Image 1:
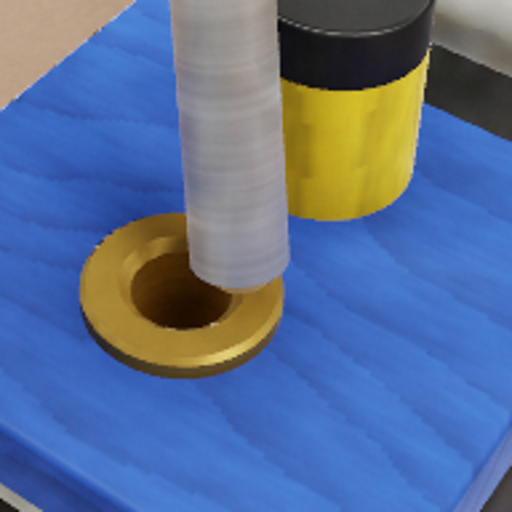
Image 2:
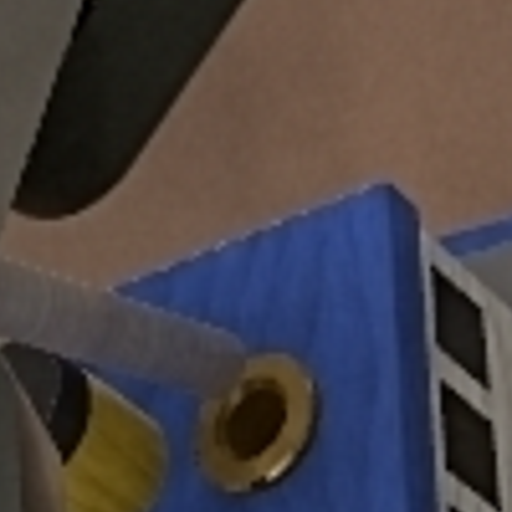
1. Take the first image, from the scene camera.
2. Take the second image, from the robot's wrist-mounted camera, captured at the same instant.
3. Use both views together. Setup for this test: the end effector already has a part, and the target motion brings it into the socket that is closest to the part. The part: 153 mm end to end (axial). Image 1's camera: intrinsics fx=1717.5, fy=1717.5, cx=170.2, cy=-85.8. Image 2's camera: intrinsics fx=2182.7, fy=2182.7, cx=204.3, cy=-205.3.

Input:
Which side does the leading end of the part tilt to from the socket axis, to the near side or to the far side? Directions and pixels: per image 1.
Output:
near side
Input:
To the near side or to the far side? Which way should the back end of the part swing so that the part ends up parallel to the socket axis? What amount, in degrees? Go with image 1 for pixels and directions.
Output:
near side, 13°
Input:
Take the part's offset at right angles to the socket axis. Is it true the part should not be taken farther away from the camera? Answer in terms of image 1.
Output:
No
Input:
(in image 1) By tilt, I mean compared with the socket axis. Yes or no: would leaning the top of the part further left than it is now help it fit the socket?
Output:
no
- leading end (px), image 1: [240, 278]
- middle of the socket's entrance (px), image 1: [181, 281]
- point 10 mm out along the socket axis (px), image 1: [185, 194]
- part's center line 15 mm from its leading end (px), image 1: [230, 114]
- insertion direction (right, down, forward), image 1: [-0.02, 0.82, 0.57]
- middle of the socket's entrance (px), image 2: [251, 418]
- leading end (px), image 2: [230, 369]
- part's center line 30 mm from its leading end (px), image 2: [48, 311]
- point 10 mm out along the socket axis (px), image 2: [201, 380]
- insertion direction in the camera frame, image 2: [0.58, 0.59, 0.56]
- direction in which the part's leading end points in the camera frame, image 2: [0.67, 0.38, 0.64]
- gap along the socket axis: 3.2 mm
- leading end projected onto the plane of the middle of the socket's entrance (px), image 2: [245, 380]
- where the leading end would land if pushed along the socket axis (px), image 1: [239, 305]
